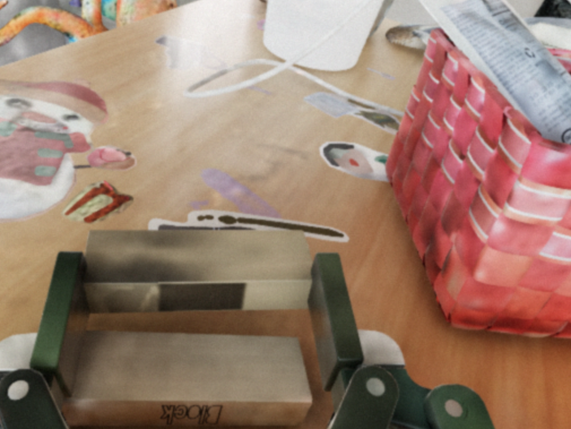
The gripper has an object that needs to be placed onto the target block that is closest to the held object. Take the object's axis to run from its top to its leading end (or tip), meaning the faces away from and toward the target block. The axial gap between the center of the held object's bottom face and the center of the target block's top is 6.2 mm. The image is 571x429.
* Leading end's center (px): (199, 284)
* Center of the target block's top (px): (191, 364)
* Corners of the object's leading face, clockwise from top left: (92, 259), (296, 258), (310, 309), (83, 314)
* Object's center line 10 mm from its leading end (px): (200, 264)
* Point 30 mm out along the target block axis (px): (204, 301)
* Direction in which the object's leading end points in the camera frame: [-0.09, 0.76, 0.64]
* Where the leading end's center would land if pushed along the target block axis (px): (196, 296)
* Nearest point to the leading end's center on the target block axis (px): (193, 352)
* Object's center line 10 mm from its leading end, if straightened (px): (202, 263)
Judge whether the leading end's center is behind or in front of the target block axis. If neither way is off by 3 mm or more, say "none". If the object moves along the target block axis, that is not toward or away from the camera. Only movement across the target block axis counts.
Behind
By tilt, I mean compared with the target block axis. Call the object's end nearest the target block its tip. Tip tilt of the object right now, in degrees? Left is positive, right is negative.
-4.6°
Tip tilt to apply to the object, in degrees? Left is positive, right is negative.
+4.6°
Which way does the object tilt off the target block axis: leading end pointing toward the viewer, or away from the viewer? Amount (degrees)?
Away, 1.6°
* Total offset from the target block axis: 28.4 mm
